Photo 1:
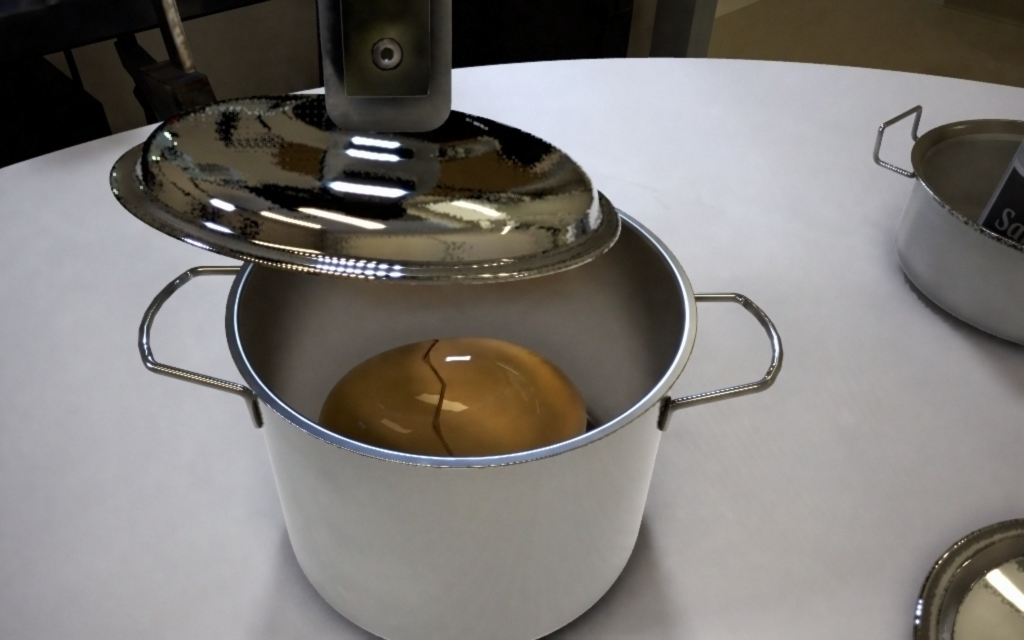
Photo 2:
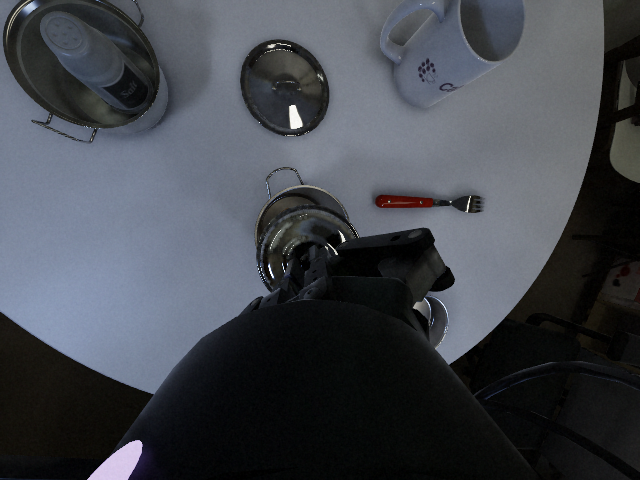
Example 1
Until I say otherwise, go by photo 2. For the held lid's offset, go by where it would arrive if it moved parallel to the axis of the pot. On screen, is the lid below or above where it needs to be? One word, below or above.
below
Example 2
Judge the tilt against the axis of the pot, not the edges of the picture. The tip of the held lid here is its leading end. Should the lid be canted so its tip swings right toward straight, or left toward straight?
Left
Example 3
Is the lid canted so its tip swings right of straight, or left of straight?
Right
